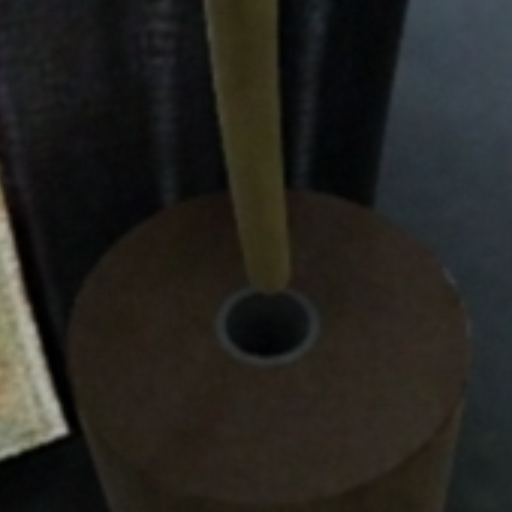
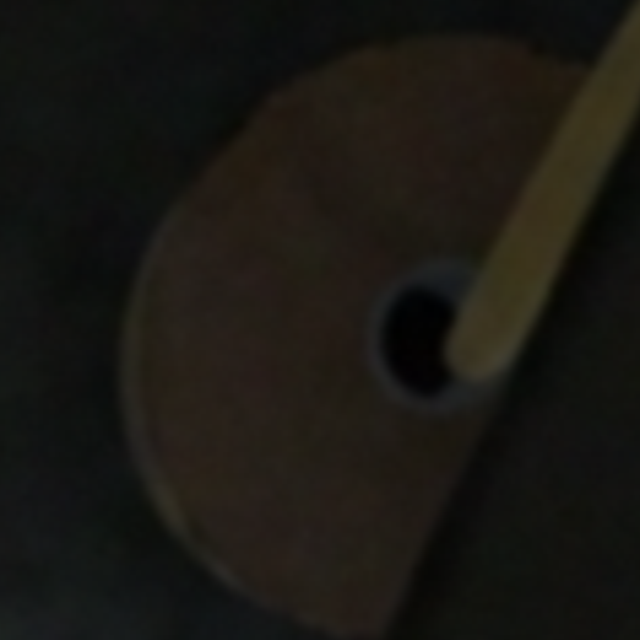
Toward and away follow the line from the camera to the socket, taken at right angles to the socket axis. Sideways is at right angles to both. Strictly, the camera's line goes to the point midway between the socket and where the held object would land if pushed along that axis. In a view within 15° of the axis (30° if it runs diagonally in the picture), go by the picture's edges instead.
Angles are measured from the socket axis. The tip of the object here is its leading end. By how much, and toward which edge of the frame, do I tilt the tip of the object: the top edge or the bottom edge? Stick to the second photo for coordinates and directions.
6° toward the top edge

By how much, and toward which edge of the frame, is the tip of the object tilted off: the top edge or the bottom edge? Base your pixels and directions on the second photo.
6° toward the bottom edge

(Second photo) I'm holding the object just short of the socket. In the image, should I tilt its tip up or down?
Up

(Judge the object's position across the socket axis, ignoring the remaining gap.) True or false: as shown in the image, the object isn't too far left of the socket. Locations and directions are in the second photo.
True

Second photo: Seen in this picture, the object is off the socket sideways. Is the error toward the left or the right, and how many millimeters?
Toward the right, 1.7 mm

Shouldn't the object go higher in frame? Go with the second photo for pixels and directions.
Yes

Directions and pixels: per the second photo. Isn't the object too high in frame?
No

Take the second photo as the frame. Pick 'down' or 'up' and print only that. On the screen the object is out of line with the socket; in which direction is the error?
down
